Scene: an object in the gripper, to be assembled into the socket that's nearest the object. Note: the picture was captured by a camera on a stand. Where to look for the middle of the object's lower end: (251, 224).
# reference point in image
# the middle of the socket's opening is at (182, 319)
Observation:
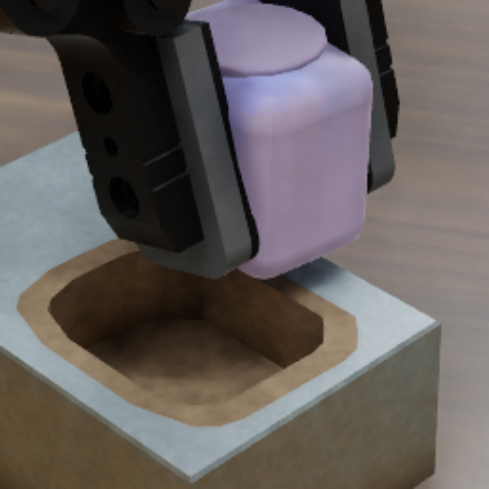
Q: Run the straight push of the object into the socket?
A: Not yet. Shift the object 11.0 mm left and 17.1 mm closer to the camera. Then slide it straight in.
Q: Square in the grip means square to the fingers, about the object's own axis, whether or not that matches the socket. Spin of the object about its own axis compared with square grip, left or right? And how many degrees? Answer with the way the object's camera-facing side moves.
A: Left, 6°
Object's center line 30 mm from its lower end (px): (250, 55)
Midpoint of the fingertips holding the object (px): (259, 179)
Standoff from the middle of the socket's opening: 5.1 mm
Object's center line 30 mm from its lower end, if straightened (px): (247, 53)
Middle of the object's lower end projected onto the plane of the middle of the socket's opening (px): (252, 251)
